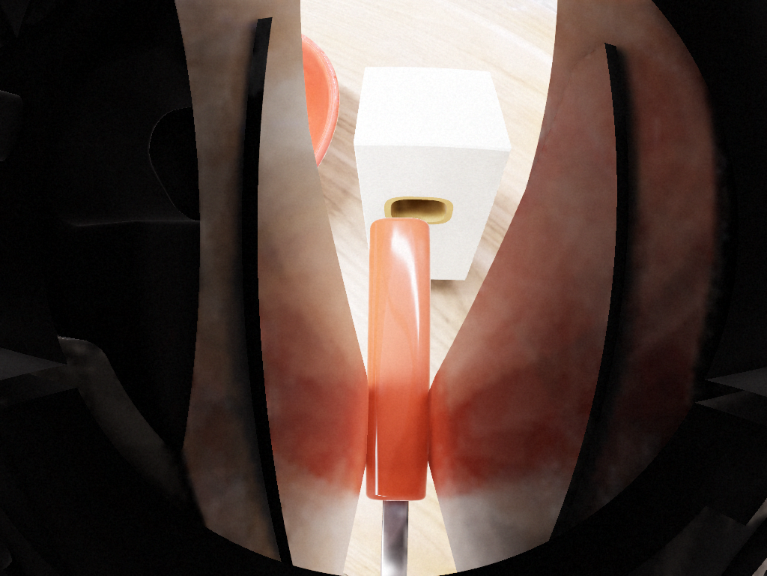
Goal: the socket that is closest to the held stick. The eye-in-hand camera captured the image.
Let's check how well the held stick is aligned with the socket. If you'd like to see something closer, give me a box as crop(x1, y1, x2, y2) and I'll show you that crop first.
crop(240, 170, 610, 540)
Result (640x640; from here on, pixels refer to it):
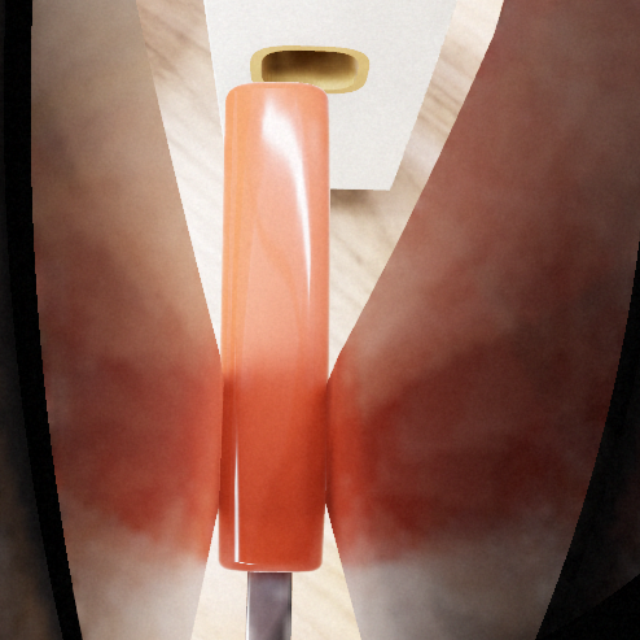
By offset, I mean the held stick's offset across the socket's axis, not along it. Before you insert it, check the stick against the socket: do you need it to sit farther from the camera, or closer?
Farther
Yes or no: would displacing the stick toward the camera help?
No
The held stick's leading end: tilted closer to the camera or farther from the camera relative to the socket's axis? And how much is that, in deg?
Farther, 5°
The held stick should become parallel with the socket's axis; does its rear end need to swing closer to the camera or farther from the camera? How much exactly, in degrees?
Farther, 5°
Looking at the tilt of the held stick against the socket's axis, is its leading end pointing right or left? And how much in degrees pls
Left, 1°
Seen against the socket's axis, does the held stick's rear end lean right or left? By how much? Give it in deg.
Right, 1°
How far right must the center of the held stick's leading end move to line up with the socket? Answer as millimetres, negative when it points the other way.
+6.7
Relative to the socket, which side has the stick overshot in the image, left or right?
Left
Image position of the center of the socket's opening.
(309, 70)
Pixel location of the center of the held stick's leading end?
(277, 94)
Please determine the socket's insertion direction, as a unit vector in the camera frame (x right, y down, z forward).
[0.04, -0.91, 0.41]
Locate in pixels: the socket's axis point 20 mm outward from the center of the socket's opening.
(309, 151)
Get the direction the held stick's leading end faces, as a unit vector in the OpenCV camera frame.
[0.03, -0.87, 0.49]
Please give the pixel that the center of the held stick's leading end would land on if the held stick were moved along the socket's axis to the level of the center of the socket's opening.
(278, 51)
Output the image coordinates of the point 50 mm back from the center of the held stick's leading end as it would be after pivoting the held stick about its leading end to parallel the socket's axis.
(269, 347)
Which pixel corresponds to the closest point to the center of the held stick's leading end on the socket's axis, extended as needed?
(309, 113)
